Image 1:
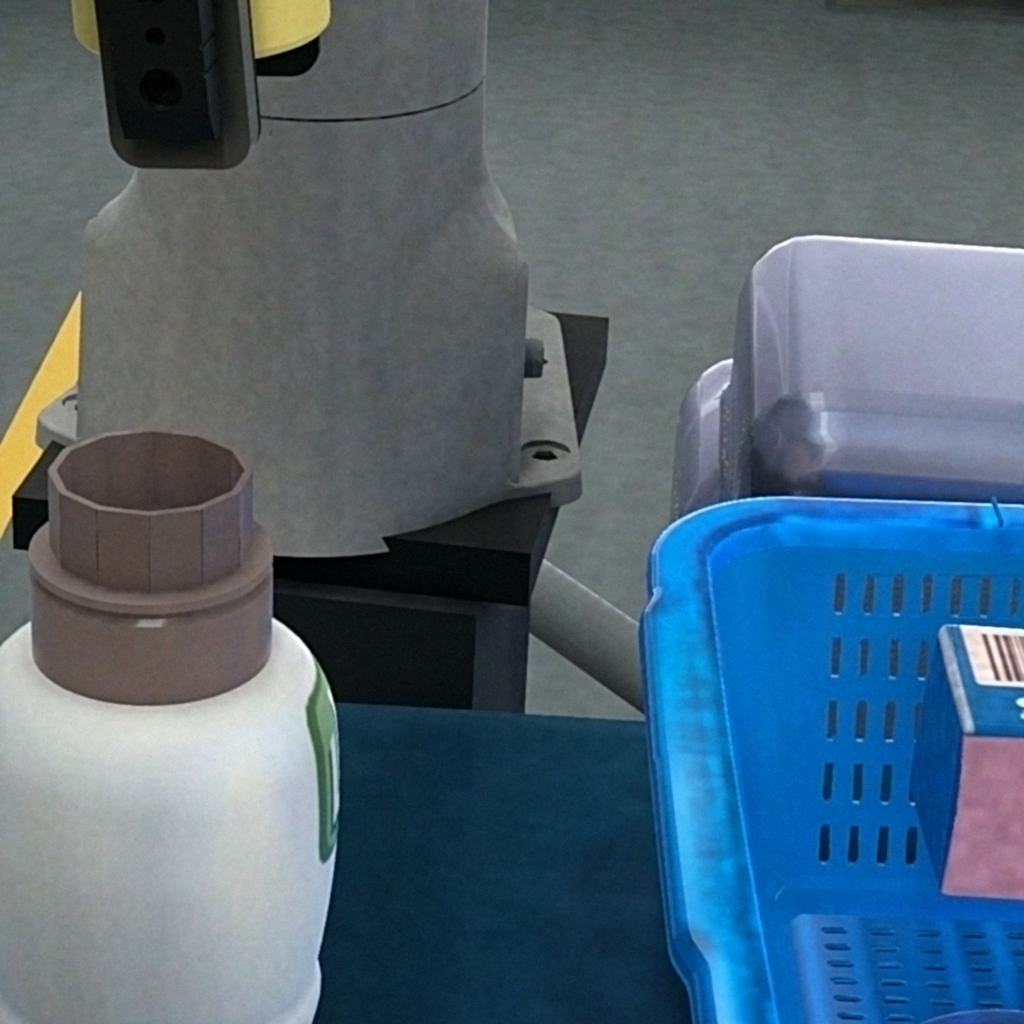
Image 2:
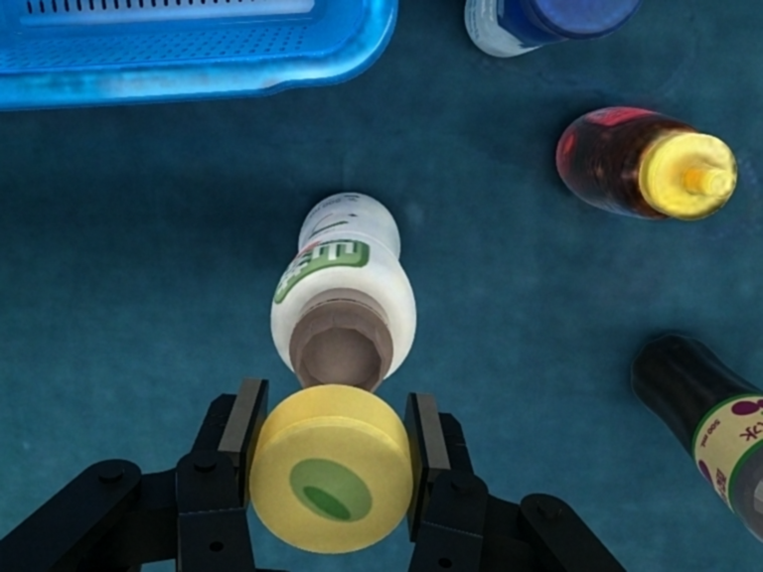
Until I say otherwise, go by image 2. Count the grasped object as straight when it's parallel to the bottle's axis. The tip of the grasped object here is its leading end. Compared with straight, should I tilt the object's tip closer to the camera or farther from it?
Farther from the camera.
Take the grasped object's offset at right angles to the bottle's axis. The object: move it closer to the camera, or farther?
Farther
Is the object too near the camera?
Yes
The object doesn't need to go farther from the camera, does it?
Yes, it does.
